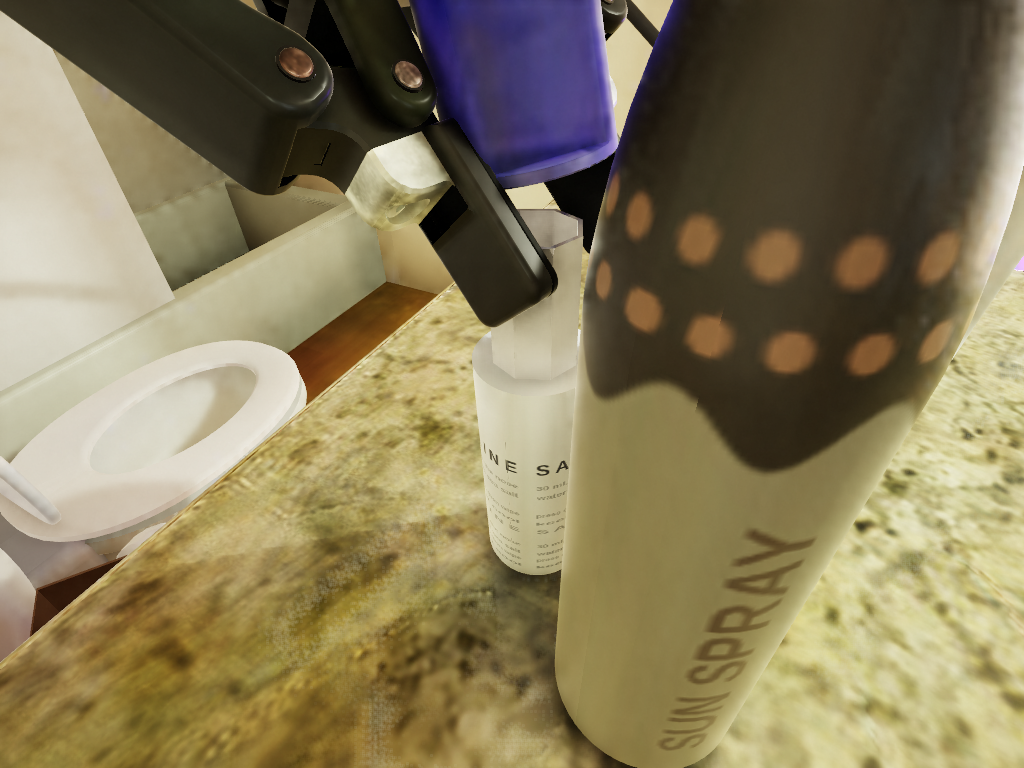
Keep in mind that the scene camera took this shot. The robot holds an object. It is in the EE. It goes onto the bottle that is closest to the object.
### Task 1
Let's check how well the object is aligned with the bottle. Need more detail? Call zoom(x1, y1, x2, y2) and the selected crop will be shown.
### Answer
zoom(260, 0, 680, 420)
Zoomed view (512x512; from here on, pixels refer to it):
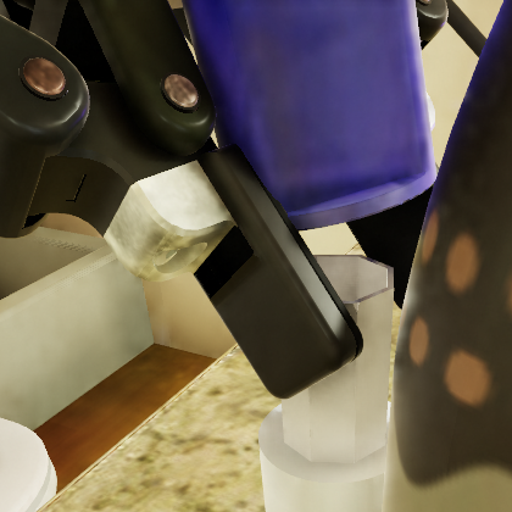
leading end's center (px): (335, 199)
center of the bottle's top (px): (334, 277)
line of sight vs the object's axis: 78°
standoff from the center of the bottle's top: 14.4 mm
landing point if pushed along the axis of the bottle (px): (335, 278)
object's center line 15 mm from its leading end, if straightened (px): (335, 102)
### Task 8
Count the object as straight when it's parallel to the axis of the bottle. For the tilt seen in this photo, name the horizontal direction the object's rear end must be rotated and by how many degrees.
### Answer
Right, 11°
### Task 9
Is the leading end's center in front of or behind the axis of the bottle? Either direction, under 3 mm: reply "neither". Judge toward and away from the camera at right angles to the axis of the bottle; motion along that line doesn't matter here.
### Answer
neither
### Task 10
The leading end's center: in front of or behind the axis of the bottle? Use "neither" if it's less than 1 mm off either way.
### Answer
neither
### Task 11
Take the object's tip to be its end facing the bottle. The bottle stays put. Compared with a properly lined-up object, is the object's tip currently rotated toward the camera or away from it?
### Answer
The tip is rotated 5° toward the camera.
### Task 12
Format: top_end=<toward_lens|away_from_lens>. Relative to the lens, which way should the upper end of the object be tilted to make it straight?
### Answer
top_end=toward_lens
